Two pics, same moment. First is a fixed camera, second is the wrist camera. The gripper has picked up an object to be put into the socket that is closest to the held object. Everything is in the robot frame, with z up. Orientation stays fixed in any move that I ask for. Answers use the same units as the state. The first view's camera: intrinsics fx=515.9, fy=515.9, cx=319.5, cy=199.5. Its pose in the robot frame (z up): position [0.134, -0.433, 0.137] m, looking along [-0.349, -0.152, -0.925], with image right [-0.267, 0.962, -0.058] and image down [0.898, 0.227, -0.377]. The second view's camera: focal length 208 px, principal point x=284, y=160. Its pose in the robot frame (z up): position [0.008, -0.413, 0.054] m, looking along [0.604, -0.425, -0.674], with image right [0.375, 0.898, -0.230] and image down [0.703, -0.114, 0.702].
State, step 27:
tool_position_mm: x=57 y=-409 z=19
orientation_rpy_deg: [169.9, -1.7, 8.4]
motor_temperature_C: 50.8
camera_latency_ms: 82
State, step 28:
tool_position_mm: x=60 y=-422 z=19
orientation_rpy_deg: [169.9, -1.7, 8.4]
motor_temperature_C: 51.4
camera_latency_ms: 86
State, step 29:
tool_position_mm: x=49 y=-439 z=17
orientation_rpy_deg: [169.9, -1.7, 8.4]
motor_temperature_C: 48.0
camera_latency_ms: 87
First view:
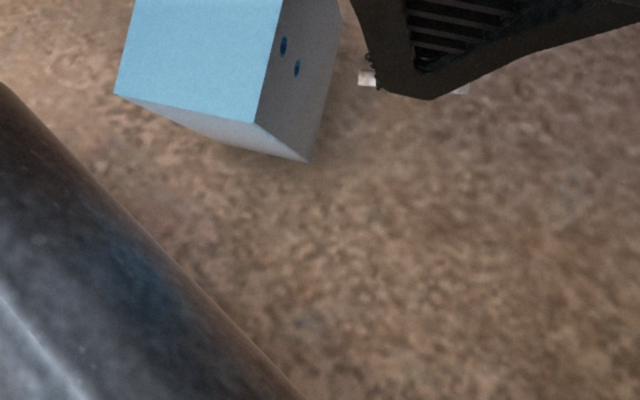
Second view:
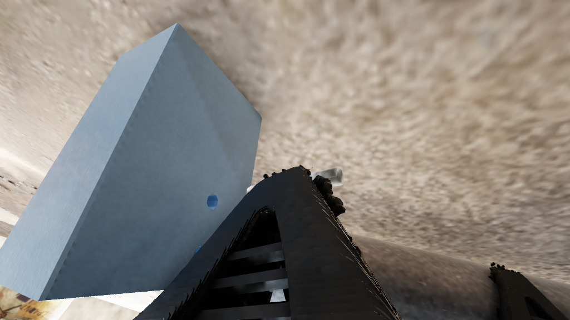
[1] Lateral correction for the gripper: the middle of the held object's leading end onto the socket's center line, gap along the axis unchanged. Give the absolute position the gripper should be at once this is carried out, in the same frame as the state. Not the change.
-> x=51 y=-439 z=18
